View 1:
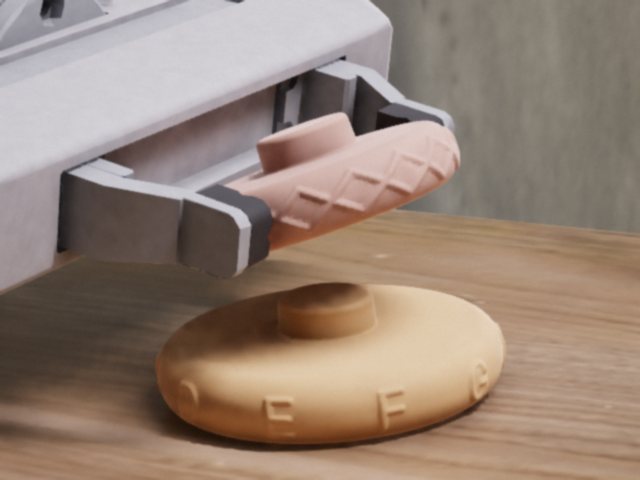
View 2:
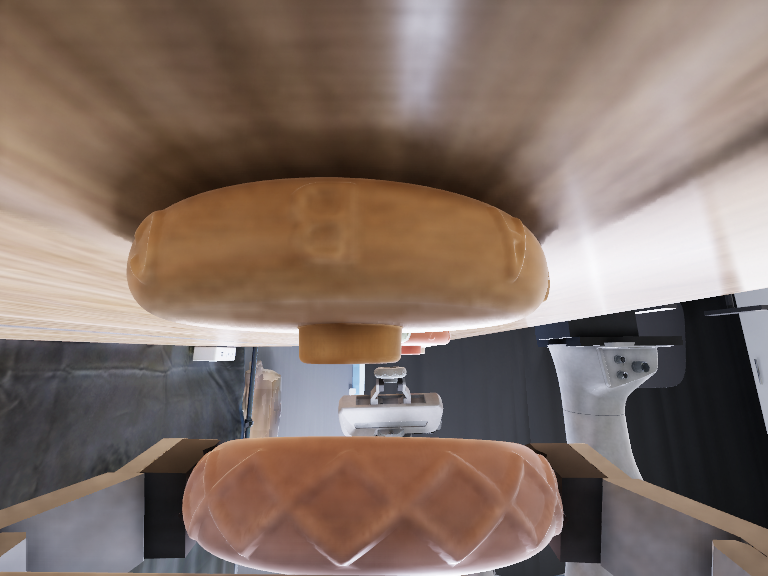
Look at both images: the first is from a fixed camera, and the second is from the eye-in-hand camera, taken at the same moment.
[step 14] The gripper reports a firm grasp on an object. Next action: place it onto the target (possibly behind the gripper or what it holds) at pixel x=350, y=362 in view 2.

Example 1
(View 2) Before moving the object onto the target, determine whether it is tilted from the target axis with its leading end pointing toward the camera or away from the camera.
away

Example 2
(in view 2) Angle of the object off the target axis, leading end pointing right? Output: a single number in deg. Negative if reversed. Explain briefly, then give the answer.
Leading end at (375, 444)
20 mm back along its center line: (373, 549)
If it were straight, that would be at (376, 538)
The difference has a component of 3.3 px left
At about 4.51 px/mm, that's 3.3 / 4.51 = 0.7 mm
Its tail end leans asin(0.7 / 20) = 2° that way, so its leading end points right
Answer: 2
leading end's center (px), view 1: (332, 219)
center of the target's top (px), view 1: (324, 294)
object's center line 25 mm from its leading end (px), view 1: (301, 131)
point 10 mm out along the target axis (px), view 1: (322, 259)
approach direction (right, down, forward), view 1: [0.07, 0.96, 0.27]
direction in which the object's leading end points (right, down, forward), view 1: [0.33, 0.94, 0.11]
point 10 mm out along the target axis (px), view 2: (350, 403)
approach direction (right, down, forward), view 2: [-0.01, -0.98, 0.20]
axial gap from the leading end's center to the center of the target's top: 19.5 mm
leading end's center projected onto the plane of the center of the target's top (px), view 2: (375, 362)
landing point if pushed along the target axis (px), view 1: (337, 288)

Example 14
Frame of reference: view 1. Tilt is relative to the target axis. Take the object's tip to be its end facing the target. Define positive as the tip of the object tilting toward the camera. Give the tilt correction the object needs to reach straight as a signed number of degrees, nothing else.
-9

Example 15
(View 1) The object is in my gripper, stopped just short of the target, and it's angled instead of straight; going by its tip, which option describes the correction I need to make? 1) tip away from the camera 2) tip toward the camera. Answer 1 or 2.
1
